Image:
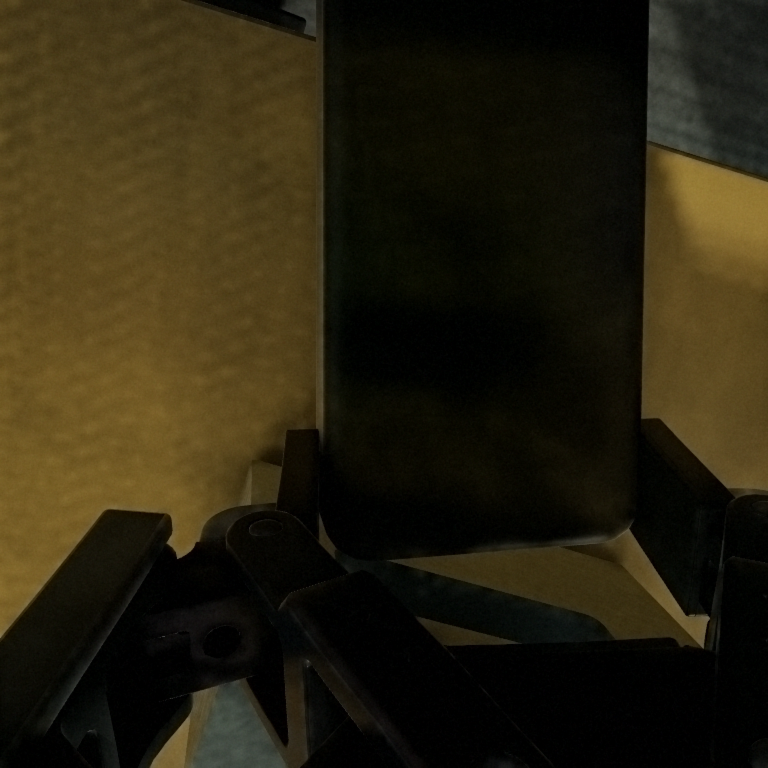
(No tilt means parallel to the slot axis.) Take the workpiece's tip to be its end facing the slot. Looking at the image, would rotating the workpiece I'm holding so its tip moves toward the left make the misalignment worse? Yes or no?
No
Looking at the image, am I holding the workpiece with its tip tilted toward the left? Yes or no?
No
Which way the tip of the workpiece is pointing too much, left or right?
It points too much to the right.
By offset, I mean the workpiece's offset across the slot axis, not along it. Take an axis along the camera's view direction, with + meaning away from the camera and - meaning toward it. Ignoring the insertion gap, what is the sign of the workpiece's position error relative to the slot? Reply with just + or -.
-
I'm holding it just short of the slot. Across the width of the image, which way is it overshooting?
To the left.
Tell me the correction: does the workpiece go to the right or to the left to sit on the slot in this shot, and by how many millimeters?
To the right, 7.4 millimeters
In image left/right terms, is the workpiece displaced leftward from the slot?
Yes
